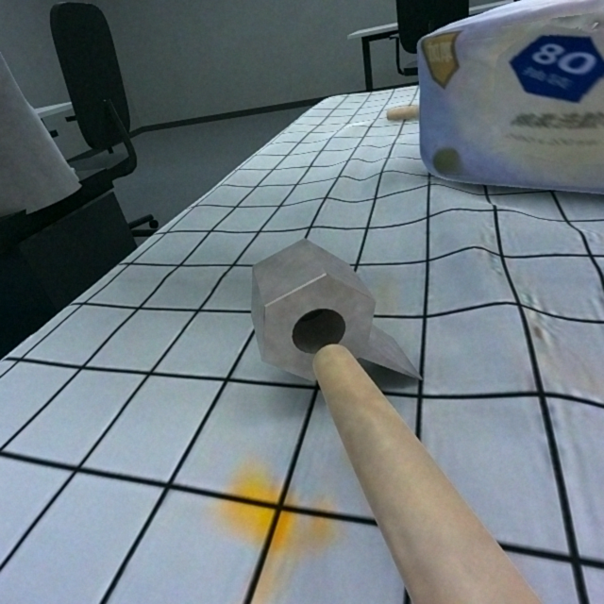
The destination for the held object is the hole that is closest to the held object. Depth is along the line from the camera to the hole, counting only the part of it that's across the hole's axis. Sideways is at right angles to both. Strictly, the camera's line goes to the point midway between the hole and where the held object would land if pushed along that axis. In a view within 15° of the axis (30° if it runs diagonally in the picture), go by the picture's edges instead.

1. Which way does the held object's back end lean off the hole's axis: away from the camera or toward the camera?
toward
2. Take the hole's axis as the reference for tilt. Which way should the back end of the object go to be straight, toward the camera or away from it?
Away from the camera, by 13.5°.
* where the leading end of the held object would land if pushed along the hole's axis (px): [320, 336]
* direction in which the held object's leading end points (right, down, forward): [-0.17, -0.29, 0.94]
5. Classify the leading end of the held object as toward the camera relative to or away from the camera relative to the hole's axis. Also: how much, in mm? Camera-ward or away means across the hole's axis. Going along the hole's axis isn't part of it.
away, 2 mm
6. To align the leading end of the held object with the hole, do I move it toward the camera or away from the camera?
toward
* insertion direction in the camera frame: [-0.22, -0.50, 0.84]
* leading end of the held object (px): [331, 361]
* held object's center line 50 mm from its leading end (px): [396, 477]
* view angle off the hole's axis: 37.8°
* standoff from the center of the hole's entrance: 13 mm
